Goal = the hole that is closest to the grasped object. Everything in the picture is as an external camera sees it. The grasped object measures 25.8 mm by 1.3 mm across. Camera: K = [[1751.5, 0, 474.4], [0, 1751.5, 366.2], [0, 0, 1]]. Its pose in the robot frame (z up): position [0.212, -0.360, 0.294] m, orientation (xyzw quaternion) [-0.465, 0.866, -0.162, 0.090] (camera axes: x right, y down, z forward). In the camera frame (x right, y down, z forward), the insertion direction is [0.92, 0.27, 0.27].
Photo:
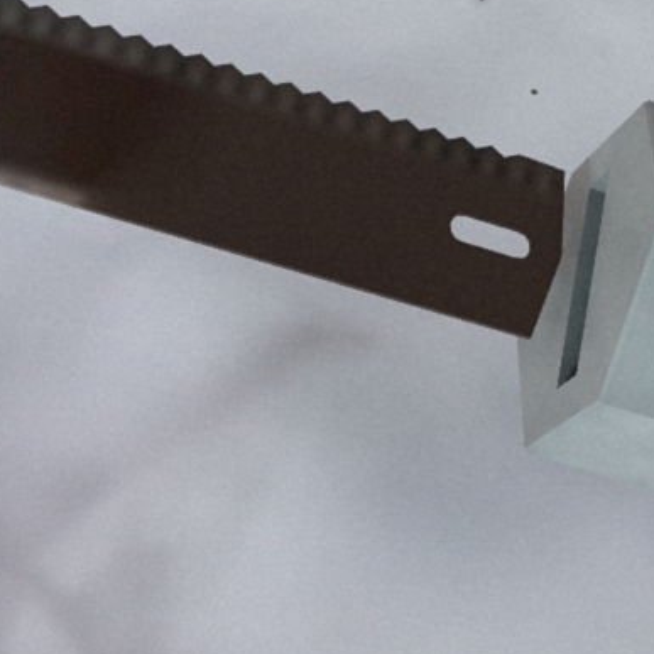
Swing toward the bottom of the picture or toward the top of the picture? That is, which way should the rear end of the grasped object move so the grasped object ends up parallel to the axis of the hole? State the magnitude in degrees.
1° up
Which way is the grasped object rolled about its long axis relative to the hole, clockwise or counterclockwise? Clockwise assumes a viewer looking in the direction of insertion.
clockwise
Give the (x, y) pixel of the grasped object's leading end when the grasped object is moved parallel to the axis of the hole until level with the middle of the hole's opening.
(580, 264)
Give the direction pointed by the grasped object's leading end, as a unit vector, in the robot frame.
[-0.66, -0.69, -0.31]
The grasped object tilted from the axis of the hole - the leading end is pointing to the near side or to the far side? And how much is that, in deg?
3° to the near side
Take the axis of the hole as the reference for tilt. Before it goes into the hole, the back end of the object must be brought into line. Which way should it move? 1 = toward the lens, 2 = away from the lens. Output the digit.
1
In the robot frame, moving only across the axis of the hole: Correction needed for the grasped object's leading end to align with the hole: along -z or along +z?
+z
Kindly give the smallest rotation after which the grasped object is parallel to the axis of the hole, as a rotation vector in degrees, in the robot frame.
[2, -2, 1]
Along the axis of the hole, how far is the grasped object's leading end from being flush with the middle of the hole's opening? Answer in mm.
3 mm
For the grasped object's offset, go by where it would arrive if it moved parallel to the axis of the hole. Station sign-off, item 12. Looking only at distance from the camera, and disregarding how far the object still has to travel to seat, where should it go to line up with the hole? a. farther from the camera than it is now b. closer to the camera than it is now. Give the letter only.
b
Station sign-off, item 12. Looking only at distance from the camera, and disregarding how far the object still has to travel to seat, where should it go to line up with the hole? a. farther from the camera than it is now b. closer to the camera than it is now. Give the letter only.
b
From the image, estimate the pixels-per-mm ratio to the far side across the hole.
2.2
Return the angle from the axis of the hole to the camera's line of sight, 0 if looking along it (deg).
72
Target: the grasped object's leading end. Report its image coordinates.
(560, 258)
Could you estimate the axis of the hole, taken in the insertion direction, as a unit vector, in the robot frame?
[-0.64, -0.68, -0.35]
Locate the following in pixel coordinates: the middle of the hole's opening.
(583, 277)
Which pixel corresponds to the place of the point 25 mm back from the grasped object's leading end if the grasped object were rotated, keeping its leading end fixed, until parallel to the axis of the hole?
(393, 204)
